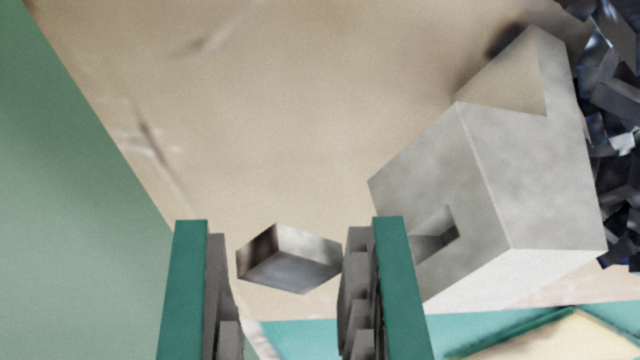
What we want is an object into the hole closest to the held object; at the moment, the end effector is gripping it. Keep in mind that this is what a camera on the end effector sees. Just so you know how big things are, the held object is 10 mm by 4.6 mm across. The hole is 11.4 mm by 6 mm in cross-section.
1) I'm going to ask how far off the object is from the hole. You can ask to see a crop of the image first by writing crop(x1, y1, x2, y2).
crop(230, 50, 540, 360)
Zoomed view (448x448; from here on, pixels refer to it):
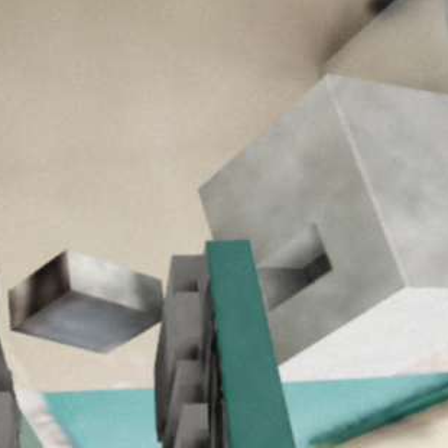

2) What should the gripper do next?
Swing the object's back end 12.6° toward the bottom of the picture and 5.6° to the far side, pivoting on its leading end. Shift the object 5.8 mm toward the top of the picture and 4.9 mm to the near side. Then push it straight in.

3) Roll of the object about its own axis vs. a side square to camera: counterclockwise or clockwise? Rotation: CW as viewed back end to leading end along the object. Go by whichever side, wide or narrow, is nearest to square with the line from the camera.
counterclockwise

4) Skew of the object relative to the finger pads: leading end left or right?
right
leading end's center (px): (133, 317)
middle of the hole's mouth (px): (292, 267)
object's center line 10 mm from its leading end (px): (61, 297)
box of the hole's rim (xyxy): [255, 221, 332, 312]
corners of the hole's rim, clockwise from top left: (255, 266), (315, 221), (332, 269), (269, 312)
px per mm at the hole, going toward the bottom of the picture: 8.7
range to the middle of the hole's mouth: 12.3 cm
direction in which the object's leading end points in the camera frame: [0.74, 0.29, 0.60]
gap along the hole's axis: 18.9 mm
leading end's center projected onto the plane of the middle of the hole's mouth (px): (263, 317)
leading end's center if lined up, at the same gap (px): (160, 263)
